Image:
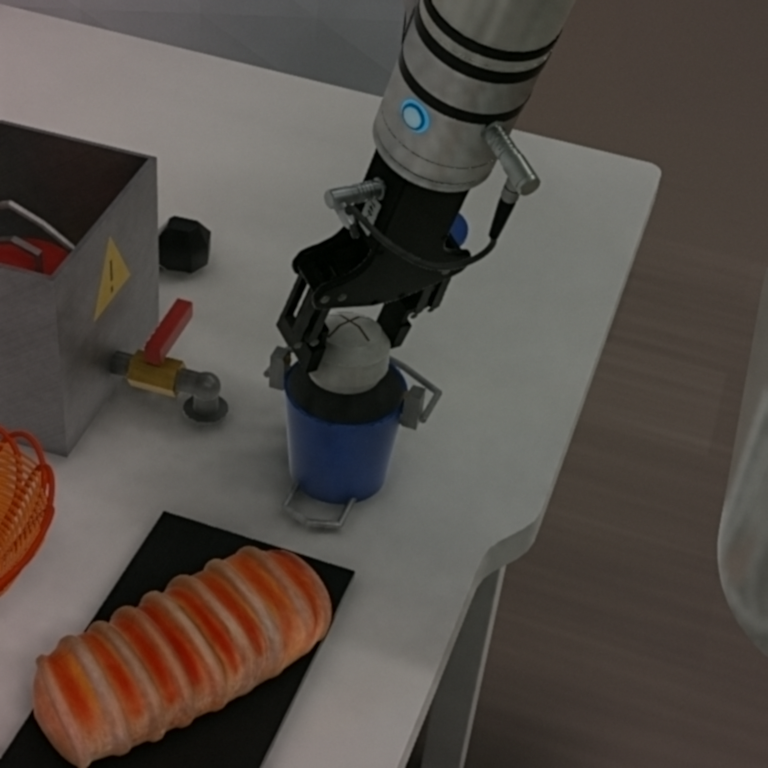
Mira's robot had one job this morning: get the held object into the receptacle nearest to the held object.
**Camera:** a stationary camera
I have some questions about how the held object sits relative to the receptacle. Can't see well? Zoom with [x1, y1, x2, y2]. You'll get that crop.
[250, 300, 450, 500]
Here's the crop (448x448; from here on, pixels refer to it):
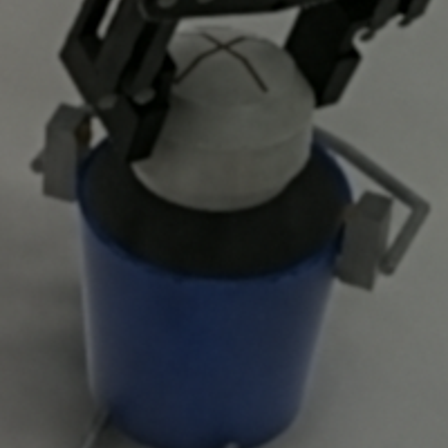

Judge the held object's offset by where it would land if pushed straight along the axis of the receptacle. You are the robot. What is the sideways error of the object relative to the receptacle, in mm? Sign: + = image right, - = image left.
-1.6 mm

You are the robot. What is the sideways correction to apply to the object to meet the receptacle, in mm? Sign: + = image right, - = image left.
+1.6 mm

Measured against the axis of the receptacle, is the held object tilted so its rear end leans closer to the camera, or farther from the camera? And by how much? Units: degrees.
5° farther

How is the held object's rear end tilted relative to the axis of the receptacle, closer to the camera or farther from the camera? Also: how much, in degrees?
5° farther

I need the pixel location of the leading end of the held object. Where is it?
[211, 167]

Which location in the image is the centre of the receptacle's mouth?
[215, 193]

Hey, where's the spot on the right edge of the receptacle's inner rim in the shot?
[346, 205]

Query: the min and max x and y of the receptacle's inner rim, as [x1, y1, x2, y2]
[84, 111, 346, 280]

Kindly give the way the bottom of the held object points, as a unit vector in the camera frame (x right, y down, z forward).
[-0.10, 0.82, 0.57]

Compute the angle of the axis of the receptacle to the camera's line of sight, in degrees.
50

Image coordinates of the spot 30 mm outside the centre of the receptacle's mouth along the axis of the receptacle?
[224, 94]

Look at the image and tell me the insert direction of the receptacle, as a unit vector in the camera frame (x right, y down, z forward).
[-0.09, 0.76, 0.64]

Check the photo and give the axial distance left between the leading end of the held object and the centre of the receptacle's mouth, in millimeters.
5.8

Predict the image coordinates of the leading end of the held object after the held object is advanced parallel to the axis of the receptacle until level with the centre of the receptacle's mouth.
[209, 186]

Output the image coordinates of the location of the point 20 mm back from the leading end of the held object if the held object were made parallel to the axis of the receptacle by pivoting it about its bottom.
[217, 101]
